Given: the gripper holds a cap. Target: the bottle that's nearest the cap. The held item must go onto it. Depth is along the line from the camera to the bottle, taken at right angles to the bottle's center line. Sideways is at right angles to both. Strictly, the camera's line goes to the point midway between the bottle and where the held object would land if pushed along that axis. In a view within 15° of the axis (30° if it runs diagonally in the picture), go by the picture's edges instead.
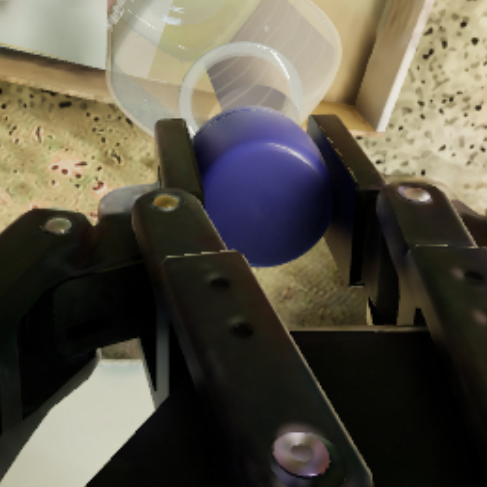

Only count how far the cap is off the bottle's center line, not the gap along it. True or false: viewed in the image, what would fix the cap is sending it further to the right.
True

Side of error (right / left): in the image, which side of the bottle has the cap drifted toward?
Left

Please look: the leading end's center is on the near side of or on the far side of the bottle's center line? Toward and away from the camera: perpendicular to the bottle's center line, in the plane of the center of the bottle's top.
Far side

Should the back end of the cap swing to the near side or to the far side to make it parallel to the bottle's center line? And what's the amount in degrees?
Far side, 2 degrees

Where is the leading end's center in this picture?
(247, 164)

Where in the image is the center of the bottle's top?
(253, 129)

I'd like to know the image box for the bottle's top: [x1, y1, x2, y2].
[206, 85, 300, 172]

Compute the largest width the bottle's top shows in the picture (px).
96 px

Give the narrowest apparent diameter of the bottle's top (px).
86 px

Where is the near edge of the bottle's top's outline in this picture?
(236, 88)

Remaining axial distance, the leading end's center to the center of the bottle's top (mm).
11.2 mm

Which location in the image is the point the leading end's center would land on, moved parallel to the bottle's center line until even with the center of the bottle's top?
(239, 143)
